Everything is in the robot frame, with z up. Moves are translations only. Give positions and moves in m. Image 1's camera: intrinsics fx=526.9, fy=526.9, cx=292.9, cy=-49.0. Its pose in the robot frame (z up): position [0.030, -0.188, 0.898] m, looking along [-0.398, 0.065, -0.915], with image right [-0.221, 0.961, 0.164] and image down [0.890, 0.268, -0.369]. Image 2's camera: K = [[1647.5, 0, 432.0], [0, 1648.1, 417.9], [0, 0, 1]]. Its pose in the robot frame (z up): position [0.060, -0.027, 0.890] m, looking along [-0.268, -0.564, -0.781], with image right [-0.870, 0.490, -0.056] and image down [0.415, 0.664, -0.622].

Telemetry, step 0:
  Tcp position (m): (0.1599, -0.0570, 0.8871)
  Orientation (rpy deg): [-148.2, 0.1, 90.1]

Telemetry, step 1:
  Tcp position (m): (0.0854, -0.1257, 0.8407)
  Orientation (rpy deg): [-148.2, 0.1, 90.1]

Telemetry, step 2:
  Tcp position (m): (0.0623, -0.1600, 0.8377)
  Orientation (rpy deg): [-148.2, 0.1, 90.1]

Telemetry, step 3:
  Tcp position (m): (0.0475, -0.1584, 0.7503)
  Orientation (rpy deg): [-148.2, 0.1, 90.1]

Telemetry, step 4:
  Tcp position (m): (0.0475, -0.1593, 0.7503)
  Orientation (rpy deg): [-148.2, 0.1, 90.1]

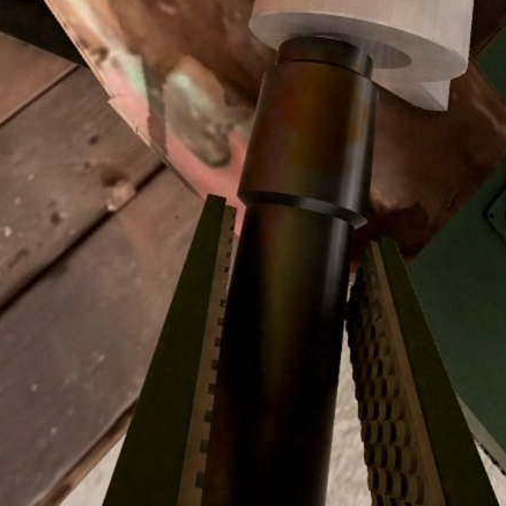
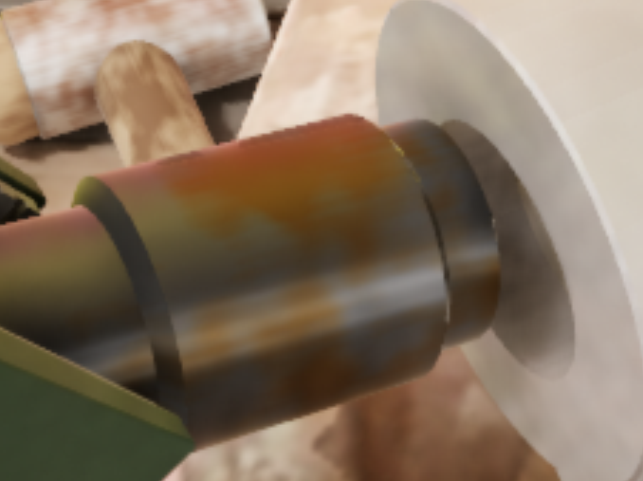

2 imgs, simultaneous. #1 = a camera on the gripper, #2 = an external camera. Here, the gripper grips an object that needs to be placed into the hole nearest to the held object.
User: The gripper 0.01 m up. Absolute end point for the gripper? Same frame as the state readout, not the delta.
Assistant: (0.0475, -0.1593, 0.7603)
